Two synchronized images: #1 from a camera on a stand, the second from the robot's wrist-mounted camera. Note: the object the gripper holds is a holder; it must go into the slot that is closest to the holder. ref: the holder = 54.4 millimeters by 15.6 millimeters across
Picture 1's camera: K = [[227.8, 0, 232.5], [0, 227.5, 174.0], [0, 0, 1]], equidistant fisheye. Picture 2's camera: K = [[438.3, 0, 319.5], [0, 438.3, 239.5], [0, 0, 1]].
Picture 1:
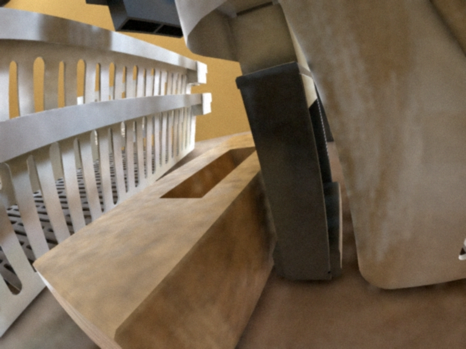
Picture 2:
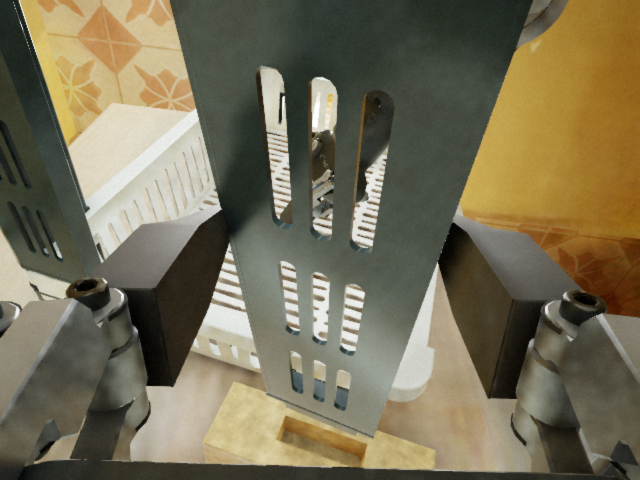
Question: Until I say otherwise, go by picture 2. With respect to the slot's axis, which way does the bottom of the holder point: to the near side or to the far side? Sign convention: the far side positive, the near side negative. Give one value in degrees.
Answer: 10.6
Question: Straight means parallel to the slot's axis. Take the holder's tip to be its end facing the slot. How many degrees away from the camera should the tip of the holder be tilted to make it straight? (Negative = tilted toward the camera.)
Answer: -10.6°
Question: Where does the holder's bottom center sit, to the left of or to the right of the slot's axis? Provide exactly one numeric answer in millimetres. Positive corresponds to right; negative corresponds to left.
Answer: -2.5
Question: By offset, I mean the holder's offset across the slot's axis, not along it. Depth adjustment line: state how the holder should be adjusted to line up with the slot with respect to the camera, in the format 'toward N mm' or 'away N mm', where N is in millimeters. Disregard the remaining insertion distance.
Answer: away 14.2 mm
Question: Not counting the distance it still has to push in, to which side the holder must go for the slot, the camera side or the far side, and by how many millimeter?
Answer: To the far side, 14.2 mm.
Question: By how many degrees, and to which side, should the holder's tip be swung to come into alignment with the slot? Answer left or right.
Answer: 2.8 degrees, left
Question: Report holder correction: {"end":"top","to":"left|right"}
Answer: {"end":"top","to":"right"}
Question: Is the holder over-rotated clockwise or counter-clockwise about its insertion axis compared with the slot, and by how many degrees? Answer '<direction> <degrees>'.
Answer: clockwise 4.1
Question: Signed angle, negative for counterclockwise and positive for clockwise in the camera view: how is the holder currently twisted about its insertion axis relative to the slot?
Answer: 4.1°
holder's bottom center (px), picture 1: (158, 28)
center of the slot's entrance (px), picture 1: (220, 166)
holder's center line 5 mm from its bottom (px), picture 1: (155, 20)
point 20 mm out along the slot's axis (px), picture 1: (207, 117)
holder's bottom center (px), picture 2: (323, 413)
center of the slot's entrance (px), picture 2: (322, 442)
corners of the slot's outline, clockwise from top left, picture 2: (285, 415), (367, 444), (361, 470), (275, 439)
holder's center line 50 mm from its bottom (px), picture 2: (325, 375)
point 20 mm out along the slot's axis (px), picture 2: (325, 427)
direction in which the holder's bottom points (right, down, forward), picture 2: [-0.01, 0.63, 0.78]
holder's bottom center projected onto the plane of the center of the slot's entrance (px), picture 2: (313, 463)
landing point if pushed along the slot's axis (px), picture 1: (193, 168)
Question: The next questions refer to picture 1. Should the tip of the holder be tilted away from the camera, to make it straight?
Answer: Yes
